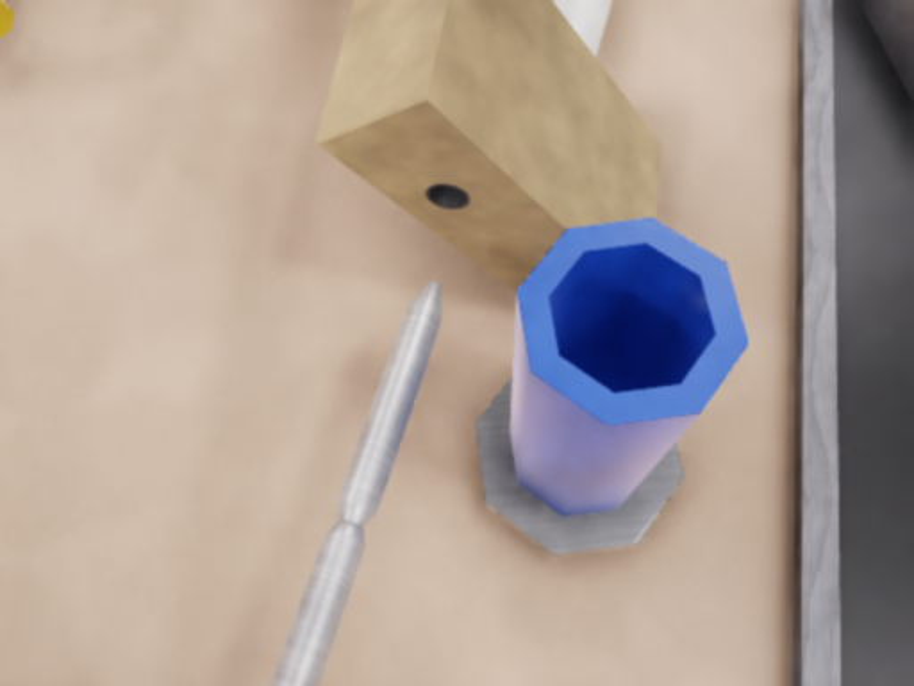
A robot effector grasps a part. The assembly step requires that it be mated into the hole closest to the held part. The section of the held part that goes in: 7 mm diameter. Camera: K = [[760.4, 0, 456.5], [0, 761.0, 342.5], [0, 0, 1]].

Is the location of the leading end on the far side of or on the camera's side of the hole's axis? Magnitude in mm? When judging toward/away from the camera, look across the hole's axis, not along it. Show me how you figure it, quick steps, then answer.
Leading end at [434, 284], hole at [447, 196]
Gap along the axis ≈ 17.6 mm
Pushed straight in, it lands at [449, 206]
Its miss has a component of 8.9 px away from the camera
Scale that way ≈ 2.63 px/mm
Offset = 8.9 / 2.63 = 3.4 mm
Answer: Far side, 3.4 mm
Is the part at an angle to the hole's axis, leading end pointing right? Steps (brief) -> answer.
Leading end at [434, 284]
50 mm back along its center line: [347, 535]
If it were straight, that would be at [384, 548]
The difference has a component of 38.2 px left
At about 6.01 px/mm, that's 38.2 / 6.01 = 6.4 mm
Its rear end leans asin(6.4 / 50) = 7° that way, so its leading end points right
Answer: Yes
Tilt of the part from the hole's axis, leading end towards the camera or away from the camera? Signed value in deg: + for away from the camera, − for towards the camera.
+5
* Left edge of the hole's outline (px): [428, 193]
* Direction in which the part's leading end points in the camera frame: [0.27, -0.86, 0.44]
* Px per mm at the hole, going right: 5.1
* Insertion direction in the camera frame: [0.16, -0.92, 0.35]
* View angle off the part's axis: 60°
